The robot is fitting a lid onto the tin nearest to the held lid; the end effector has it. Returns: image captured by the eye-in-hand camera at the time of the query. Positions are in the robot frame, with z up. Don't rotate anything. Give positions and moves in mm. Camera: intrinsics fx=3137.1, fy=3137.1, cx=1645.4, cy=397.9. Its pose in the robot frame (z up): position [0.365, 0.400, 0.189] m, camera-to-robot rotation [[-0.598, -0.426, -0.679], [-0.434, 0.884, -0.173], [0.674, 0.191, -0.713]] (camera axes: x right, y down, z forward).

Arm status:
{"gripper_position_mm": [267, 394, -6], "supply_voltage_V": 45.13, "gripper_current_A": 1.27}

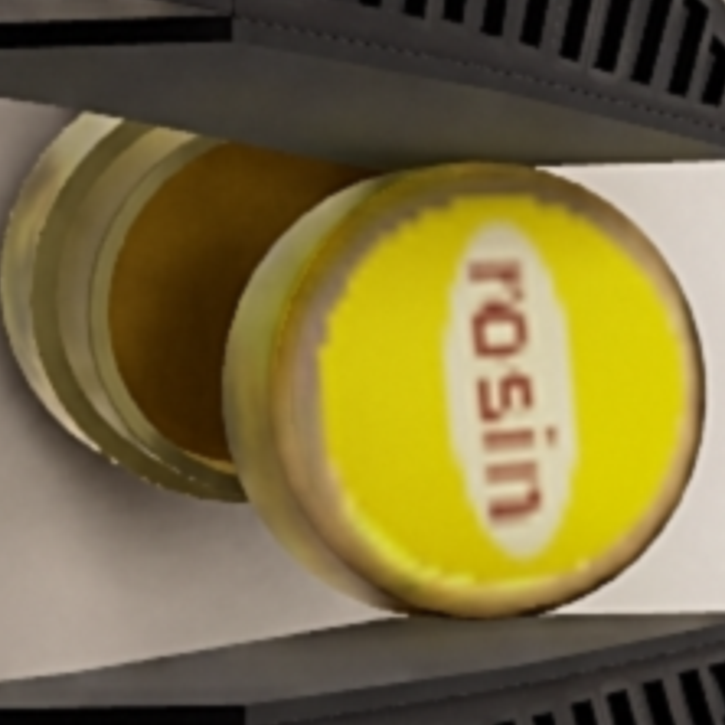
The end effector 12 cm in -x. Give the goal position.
[147, 394, -6]
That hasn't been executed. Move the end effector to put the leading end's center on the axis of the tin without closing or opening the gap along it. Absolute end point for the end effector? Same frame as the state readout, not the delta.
[274, 393, -6]
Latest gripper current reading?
1.27 A
